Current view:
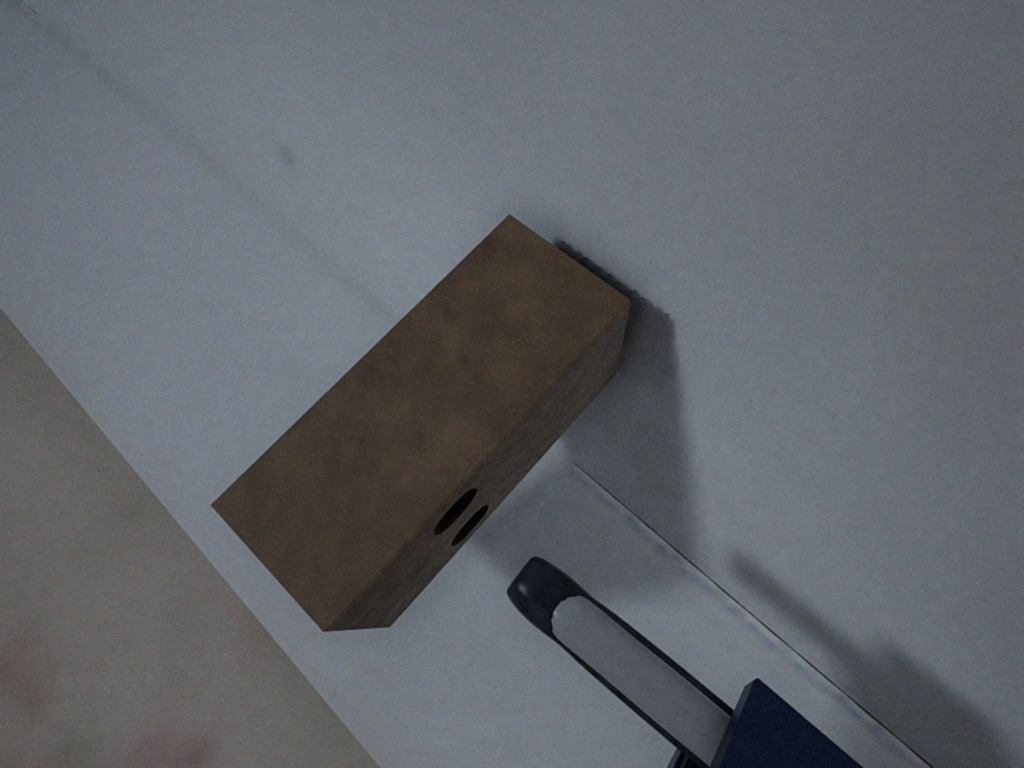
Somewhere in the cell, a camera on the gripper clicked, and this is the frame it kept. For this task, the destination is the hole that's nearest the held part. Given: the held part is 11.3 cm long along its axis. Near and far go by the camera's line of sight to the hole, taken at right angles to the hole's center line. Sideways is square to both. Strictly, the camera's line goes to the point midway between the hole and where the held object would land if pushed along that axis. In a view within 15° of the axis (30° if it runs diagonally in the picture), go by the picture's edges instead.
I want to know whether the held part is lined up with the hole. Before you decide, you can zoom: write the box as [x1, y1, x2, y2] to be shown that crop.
[330, 398, 700, 768]
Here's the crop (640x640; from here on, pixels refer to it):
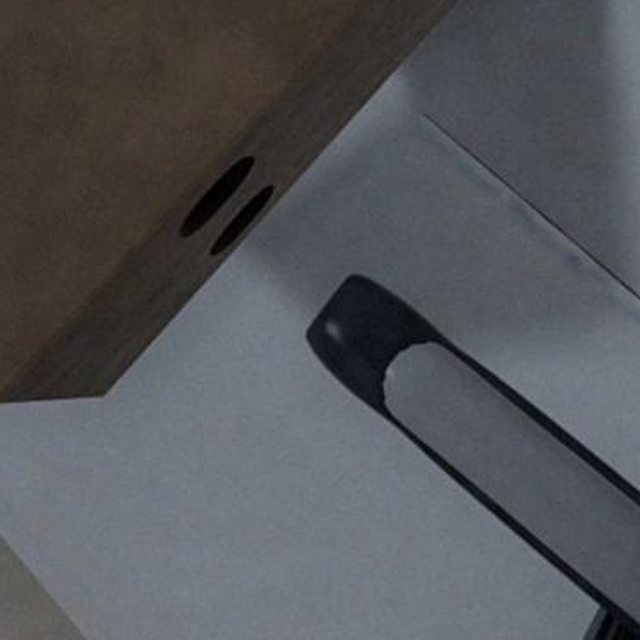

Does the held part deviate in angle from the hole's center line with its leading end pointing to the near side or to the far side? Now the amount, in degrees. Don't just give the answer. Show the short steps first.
Leading end at [327, 303]
30 mm back along its center line: [567, 503]
If it were straight, that would be at [558, 520]
The difference has a component of 2.1 px to the far side
At about 1.87 px/mm, that's 2.1 / 1.87 = 1.1 mm
Its rear end leans asin(1.1 / 30) = 2° that way, so its leading end points to the near side
Answer: 2 degrees to the near side

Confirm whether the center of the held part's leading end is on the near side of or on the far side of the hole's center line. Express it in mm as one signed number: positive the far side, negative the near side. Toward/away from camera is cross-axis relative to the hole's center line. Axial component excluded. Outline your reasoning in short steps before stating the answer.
Leading end at [327, 303], hole at [217, 196]
Gap along the axis ≈ 16.4 mm
Pushed straight in, it lands at [216, 198]
Its miss has a component of 0.8 px to the far side
Scale that way ≈ 2.11 px/mm
Offset = 0.8 / 2.11 = 0.4 mm
Answer: 0.4

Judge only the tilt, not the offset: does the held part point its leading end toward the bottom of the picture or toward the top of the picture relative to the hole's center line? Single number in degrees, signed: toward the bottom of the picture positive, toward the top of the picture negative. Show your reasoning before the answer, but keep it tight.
Leading end at [327, 303]
30 mm back along its center line: [567, 503]
If it were straight, that would be at [558, 520]
The difference has a component of 18.1 px toward the top of the picture
At about 10.58 px/mm, that's 18.1 / 10.58 = 1.7 mm
Its rear end leans asin(1.7 / 30) = 3° that way, so its leading end points toward the bottom of the picture
Answer: 3
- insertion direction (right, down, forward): [-0.74, -0.61, 0.30]
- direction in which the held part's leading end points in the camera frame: [-0.78, -0.58, 0.25]
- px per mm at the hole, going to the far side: 2.1
